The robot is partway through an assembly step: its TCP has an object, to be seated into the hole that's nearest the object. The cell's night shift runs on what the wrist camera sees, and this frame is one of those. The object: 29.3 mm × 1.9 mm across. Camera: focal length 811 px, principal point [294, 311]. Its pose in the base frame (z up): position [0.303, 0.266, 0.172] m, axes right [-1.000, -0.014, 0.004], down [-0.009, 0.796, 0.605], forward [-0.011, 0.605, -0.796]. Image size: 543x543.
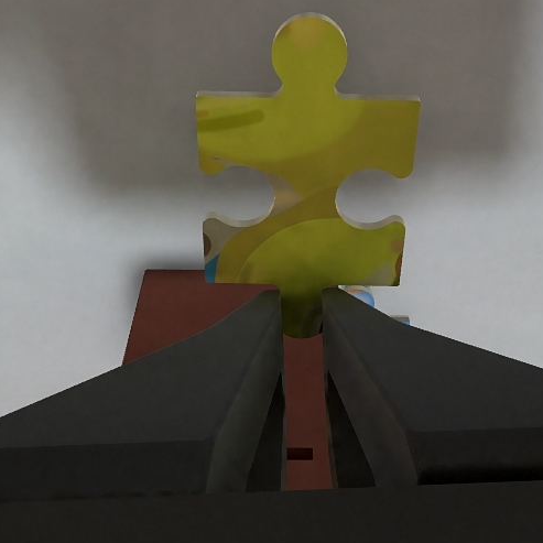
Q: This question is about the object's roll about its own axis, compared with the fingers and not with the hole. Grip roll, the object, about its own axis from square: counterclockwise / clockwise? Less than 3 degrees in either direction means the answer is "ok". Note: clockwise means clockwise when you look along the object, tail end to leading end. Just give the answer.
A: ok

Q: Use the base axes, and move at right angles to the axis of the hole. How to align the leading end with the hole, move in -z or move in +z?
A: -z

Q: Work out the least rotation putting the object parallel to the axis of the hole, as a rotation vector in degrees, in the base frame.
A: [-1, 0, 0]

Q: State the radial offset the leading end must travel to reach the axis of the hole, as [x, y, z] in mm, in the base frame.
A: [12.1, 0.0, -7.9]

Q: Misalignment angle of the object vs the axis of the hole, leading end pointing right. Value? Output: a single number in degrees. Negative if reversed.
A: 0

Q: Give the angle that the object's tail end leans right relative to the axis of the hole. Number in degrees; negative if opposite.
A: 0

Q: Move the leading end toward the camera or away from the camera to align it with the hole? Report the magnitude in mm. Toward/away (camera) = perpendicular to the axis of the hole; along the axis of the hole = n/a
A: Away, 8.3 mm

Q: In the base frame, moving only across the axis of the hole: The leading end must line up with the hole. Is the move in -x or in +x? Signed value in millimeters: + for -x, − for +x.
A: -12.1

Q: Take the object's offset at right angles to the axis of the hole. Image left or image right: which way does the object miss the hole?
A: Image right

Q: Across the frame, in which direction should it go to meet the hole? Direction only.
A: left

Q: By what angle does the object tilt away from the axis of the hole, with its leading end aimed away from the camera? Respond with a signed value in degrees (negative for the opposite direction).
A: -1

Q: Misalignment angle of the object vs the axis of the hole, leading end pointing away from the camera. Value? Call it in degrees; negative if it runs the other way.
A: -1

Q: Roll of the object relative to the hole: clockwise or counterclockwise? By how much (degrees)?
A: Clockwise, 1 degree

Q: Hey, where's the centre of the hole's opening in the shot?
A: [234, 453]

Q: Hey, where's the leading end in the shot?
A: [300, 334]

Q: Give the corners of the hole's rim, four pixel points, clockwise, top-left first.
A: [156, 446], [312, 447], [313, 460], [154, 459]

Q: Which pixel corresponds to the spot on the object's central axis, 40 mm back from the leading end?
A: [308, 92]

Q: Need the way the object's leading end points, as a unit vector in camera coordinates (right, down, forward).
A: [-0.02, 0.81, 0.59]

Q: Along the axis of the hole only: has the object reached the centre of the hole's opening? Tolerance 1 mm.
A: No

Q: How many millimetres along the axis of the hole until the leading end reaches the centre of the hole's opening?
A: 36.1 mm

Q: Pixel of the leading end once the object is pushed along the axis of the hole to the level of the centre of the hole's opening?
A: [296, 485]

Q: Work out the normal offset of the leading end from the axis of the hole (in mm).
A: 14.5 mm
